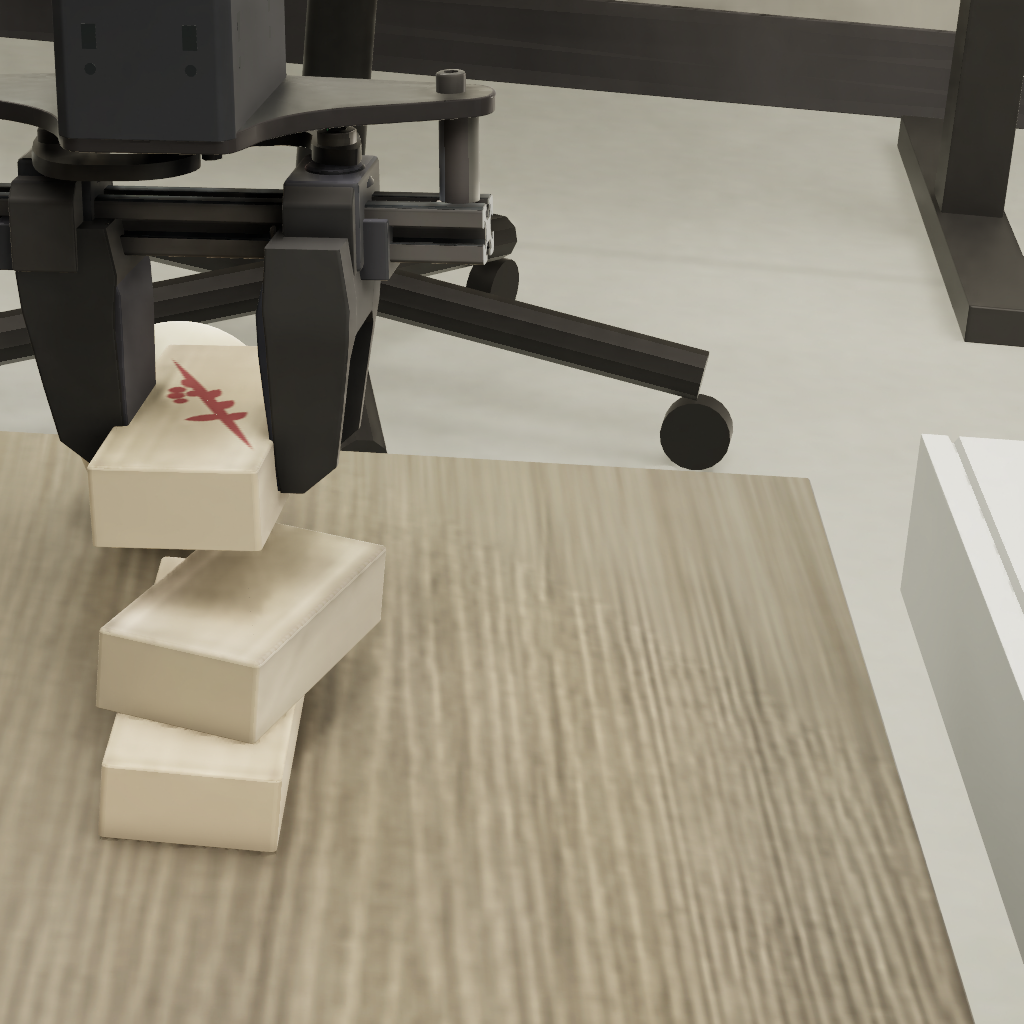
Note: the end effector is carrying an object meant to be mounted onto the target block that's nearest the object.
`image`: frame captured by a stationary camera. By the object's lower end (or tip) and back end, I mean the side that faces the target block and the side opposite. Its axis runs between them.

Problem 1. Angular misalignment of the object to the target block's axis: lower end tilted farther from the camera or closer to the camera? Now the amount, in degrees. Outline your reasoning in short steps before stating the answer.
Lower end at x=214, y=482
10 mm back along its center line: x=211, y=428
If it were straight, that would be at x=217, y=428
The difference has a component of 0.1 px closer to the camera
At about 2.01 px/mm, that's 0.1 / 2.01 = 0.0 mm
Its back end leans asin(0.0 / 10) = 0° that way
Answer: 0°
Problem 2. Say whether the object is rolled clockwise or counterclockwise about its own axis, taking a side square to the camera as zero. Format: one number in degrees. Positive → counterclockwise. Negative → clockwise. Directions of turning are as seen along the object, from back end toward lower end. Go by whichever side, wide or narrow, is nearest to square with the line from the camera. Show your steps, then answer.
Across its lower end, its midline runs from x=133, y=480 to x=295, y=484
Square to the camera, that would run from x=131, y=487 to x=296, y=477
So it's rolled about 13° clockwise
Answer: -13
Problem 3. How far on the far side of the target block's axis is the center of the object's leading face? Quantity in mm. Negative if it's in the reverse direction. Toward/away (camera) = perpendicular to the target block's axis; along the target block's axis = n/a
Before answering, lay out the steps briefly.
Lower end at x=214, y=482, target block at x=247, y=584
Gap along the axis ≈ 13.5 mm
Pushed straight on, it lands at x=209, y=553
Its miss has a component of 28.8 px farther from the camera
Scale that way ≈ 2.2 px/mm
Offset = 28.8 / 2.2 = 13.1 mm
Answer: 13.1
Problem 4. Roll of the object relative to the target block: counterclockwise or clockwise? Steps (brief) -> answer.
Across its lower end, its midline runs from x=133, y=480 to x=295, y=484
Matched to the target block, that would run from x=138, y=474 to x=290, y=490
So it's rolled about 11° counterclockwise
Answer: Counterclockwise
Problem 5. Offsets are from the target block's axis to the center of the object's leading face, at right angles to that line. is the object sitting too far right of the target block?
no
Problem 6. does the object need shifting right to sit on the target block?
yes
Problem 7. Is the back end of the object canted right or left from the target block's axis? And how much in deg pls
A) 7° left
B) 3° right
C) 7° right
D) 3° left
A
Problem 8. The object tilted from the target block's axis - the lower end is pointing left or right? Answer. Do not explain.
Right
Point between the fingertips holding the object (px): x=210, y=455
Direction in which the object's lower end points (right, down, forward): [0.03, 0.93, 0.38]
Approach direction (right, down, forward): [-0.09, 0.93, 0.36]
